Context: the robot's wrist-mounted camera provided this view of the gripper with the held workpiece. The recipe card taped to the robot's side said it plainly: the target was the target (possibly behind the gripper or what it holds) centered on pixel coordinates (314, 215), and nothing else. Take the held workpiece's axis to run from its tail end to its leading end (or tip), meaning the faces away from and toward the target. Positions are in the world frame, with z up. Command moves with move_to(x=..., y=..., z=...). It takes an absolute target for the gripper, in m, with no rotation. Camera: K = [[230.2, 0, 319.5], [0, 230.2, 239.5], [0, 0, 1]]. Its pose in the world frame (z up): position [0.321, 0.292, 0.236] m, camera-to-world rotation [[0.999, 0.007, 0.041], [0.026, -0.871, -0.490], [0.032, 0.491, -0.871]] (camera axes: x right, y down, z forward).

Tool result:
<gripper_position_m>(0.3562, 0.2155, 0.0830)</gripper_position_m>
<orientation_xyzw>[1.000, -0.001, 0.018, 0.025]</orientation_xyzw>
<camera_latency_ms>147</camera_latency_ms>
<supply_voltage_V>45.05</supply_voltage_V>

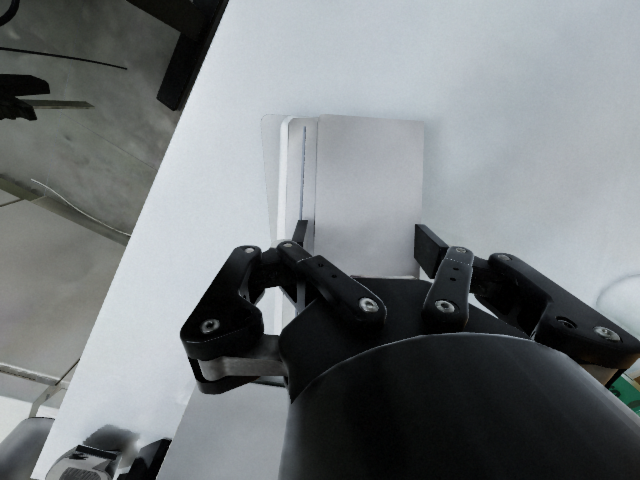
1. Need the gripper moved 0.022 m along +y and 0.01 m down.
move_to(x=0.3562, y=0.2375, z=0.0730)
